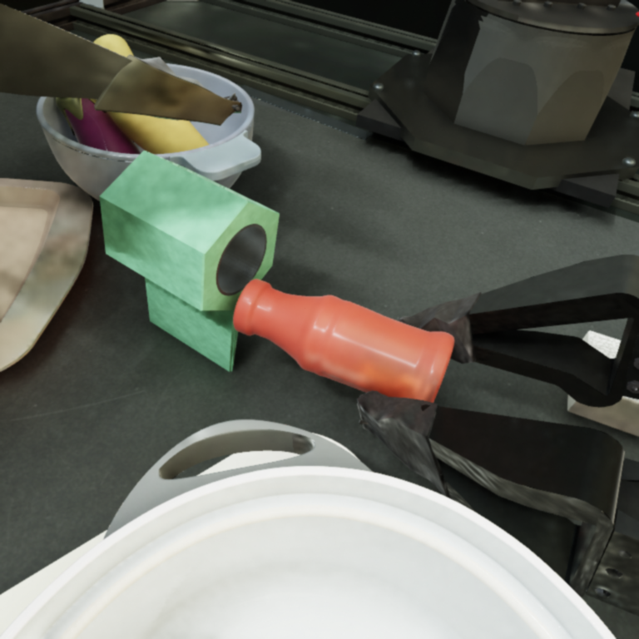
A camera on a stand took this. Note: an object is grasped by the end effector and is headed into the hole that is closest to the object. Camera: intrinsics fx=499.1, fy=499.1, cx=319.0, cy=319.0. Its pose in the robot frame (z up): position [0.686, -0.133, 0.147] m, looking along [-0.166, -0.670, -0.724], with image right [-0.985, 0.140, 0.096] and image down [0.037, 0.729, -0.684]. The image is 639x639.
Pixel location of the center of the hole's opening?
(242, 260)

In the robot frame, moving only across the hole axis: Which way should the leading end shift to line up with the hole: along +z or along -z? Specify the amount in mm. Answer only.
10.8 mm +z

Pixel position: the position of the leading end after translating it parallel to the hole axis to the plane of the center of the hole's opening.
(227, 294)

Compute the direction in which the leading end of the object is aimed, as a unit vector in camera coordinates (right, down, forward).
[-0.92, -0.35, 0.20]

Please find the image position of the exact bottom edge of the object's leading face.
(235, 330)

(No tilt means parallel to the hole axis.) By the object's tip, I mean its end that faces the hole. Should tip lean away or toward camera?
away

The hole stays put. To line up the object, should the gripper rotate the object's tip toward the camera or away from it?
Rotate the tip 7° away from the camera.

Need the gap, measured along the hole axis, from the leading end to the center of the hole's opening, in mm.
8.8

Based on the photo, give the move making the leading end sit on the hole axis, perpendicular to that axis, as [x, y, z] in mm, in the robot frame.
[-6.1, -6.8, 10.8]

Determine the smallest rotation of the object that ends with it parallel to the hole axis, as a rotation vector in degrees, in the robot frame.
[0, 0, -11]

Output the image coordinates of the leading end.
(245, 304)

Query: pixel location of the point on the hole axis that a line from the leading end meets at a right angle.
(260, 270)

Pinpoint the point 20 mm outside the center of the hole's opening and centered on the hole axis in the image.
(285, 283)

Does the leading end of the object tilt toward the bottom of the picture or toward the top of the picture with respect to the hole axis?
down

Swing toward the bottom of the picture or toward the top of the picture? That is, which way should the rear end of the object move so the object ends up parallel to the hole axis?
down

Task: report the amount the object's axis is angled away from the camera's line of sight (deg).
70

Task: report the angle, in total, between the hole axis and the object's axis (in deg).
11
